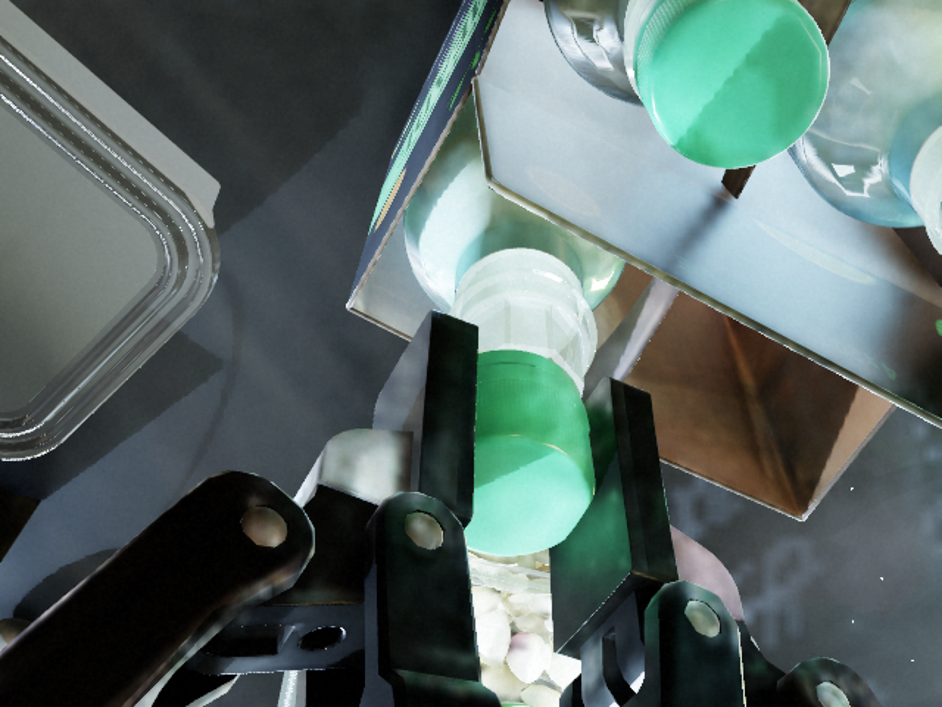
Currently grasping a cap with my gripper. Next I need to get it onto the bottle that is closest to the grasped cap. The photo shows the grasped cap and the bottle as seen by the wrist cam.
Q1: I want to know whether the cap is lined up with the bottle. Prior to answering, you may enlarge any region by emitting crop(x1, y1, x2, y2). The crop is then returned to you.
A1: crop(320, 270, 630, 580)
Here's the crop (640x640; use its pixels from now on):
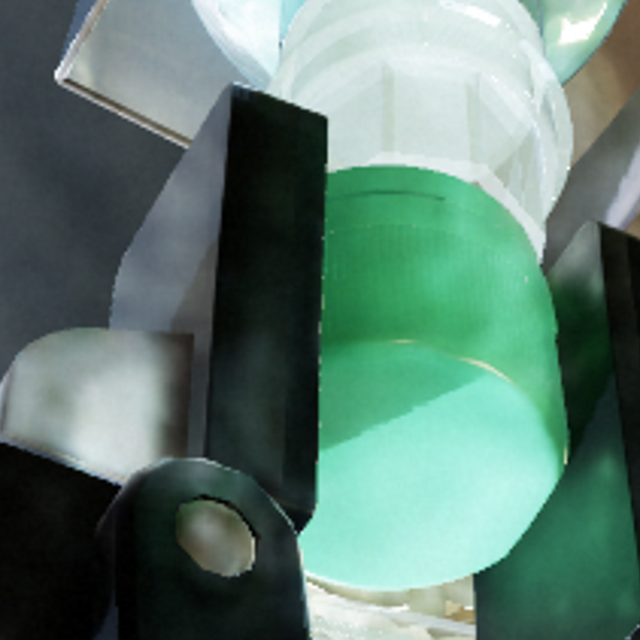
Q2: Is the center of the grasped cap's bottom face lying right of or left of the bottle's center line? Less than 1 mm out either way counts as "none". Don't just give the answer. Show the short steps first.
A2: Leading end at [380, 292], bottle at [416, 264]
Gap along the axis ≈ 3.8 mm
Pushed straight on, it lands at [380, 266]
Its miss has a component of 35.4 px left
Scale that way ≈ 12.96 px/mm
Offset = 35.4 / 12.96 = 2.7 mm
Final answer: Left
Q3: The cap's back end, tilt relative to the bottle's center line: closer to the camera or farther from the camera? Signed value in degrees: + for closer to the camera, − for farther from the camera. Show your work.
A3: Leading end at [380, 292]
10 mm back along its center line: [386, 380]
If it were straight, that would be at [380, 365]
The difference has a component of 16.0 px farther from the camera
At about 11.57 px/mm, that's 16.0 / 11.57 = 1.4 mm
Its back end leans asin(1.4 / 10) = 8° that way, so its leading end points closer to the camera
Final answer: -8
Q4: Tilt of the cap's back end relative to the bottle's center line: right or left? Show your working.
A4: Leading end at [380, 292]
10 mm back along its center line: [386, 380]
If it were straight, that would be at [380, 365]
The difference has a component of 6.2 px right
At about 13.85 px/mm, that's 6.2 / 13.85 = 0.4 mm
Its back end leans asin(0.4 / 10) = 2° that way, so its leading end points left
Final answer: Right
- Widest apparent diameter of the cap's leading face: 322 px
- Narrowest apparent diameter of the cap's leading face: 248 px
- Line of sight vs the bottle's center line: 31°
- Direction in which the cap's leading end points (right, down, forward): [-0.02, -0.60, 0.80]
